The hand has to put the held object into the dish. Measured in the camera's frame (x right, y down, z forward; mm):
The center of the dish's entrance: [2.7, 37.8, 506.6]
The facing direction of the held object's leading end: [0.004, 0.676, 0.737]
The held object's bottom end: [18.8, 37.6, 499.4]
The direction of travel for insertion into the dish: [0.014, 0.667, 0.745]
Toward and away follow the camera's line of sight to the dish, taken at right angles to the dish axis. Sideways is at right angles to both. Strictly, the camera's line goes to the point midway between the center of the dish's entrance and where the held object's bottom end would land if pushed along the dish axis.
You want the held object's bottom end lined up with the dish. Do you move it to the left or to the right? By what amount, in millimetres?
16.3 mm left

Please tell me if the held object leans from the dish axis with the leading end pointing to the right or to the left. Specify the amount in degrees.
1° left

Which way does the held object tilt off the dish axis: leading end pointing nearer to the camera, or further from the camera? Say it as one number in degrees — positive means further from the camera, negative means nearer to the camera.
-1

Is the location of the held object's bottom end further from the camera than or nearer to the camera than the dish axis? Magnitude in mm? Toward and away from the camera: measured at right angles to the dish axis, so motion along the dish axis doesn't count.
4.4 mm nearer
